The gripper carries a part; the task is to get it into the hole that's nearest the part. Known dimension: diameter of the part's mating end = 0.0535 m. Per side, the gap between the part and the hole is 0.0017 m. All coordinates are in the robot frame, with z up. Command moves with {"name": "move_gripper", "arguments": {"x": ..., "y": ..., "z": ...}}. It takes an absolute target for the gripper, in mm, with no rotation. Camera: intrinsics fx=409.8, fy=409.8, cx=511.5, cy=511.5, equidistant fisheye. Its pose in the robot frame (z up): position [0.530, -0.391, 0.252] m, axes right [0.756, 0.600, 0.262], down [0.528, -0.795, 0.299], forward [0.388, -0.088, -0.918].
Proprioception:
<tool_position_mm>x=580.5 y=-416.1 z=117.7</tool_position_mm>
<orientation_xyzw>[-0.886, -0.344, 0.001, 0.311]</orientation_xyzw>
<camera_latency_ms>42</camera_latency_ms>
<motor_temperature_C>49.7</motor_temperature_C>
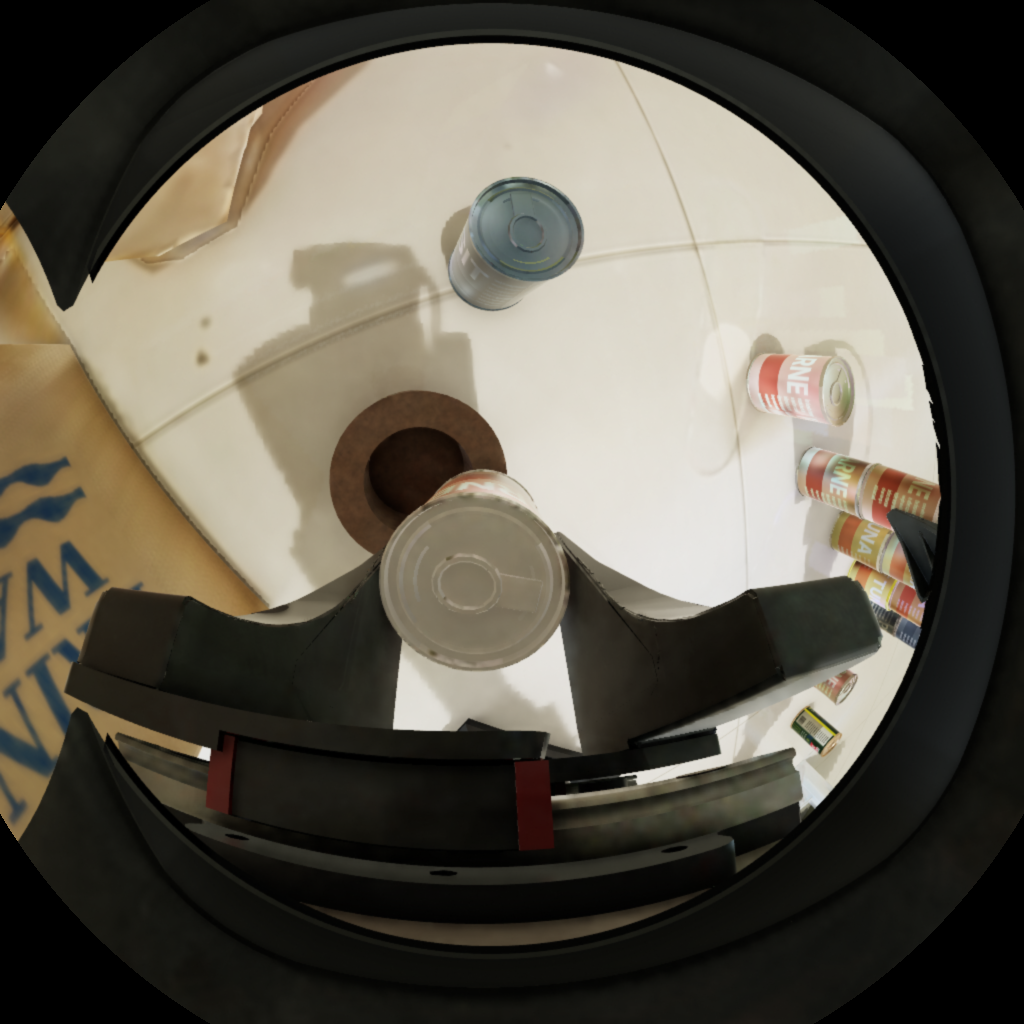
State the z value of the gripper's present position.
117.7

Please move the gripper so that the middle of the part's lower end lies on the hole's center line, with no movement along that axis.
{"name": "move_gripper", "arguments": {"x": 549.5, "y": -420.1, "z": 117.7}}
